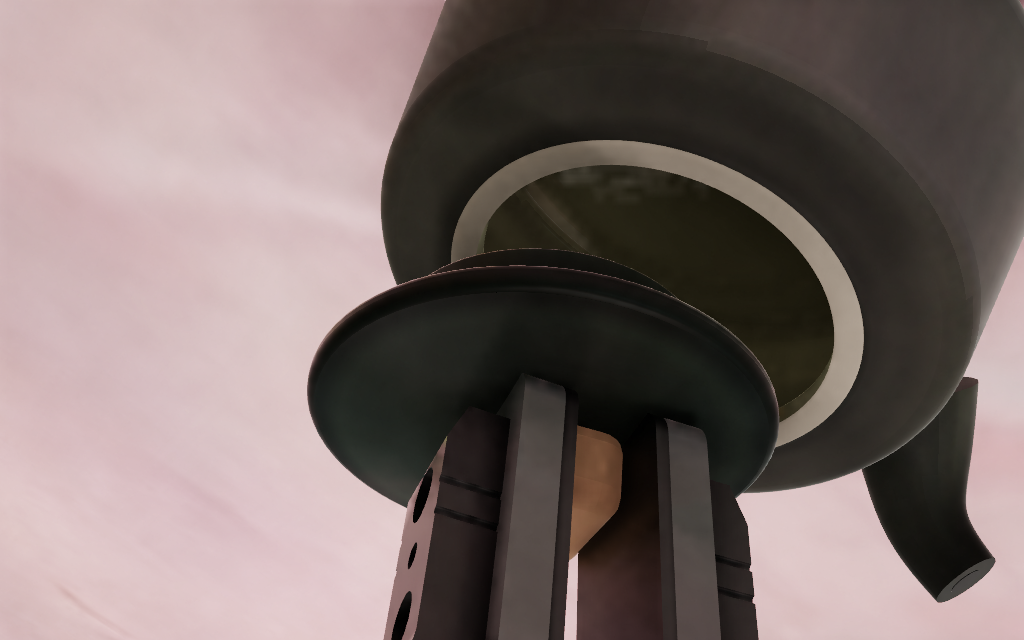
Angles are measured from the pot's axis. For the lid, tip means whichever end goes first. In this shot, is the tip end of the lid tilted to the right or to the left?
It's tilted to the left.
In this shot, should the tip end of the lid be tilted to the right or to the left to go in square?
It should be tilted to the right.
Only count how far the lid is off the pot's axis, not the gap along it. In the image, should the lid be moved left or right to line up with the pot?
Right
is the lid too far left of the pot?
yes
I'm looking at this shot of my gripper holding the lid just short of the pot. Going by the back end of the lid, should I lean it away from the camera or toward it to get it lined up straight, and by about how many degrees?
Toward the camera, 3°
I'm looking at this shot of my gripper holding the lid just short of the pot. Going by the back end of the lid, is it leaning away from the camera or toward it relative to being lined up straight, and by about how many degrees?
Away from the camera, 3°
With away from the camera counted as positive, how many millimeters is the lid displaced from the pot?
3 mm
